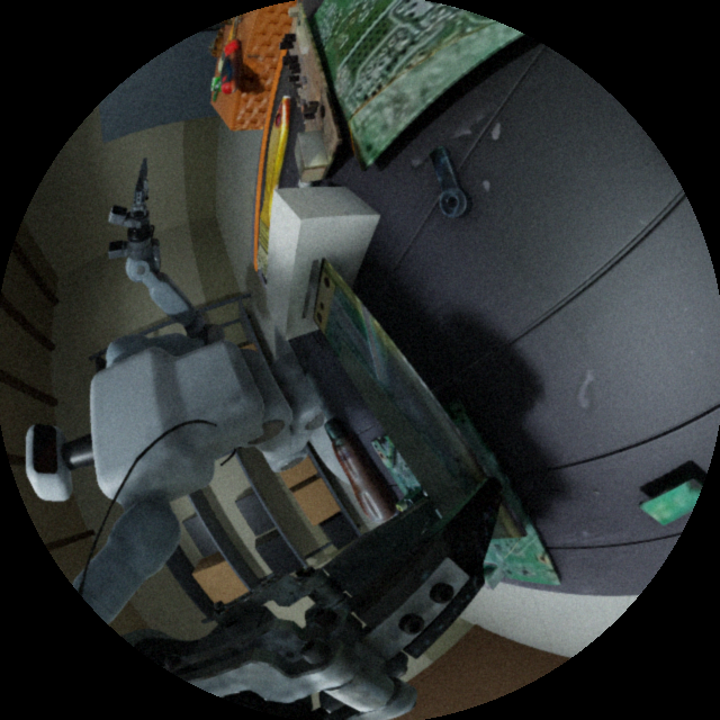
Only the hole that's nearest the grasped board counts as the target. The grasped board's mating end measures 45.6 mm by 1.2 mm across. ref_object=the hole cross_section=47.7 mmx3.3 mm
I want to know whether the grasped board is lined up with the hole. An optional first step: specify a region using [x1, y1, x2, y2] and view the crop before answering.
[140, 180, 580, 620]
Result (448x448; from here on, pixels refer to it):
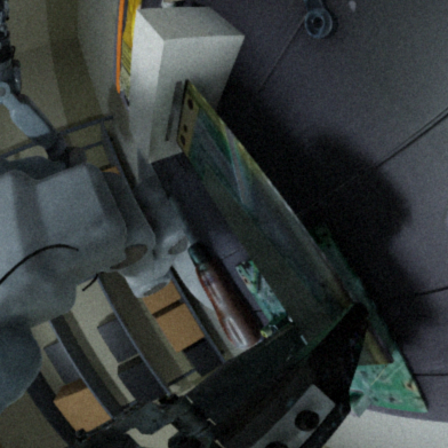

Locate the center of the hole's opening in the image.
(172, 114)

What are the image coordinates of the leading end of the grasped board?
(180, 112)

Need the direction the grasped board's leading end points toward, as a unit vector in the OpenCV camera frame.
[-0.52, -0.76, 0.40]

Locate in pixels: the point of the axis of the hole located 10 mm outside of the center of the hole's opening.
(180, 126)

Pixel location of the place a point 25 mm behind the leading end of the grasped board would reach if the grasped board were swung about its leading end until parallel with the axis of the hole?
(203, 145)

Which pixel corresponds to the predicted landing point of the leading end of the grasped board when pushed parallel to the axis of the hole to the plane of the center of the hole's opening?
(178, 109)

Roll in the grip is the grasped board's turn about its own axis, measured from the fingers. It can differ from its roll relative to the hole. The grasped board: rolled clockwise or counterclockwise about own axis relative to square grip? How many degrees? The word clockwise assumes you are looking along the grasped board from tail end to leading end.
1° counterclockwise

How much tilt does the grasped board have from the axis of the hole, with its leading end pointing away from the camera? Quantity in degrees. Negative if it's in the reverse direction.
7

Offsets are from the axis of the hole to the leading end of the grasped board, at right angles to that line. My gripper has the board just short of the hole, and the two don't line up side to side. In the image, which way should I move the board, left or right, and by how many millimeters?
Left, 4.6 mm

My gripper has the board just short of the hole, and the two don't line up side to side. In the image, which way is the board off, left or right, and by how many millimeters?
Right, 4.6 mm
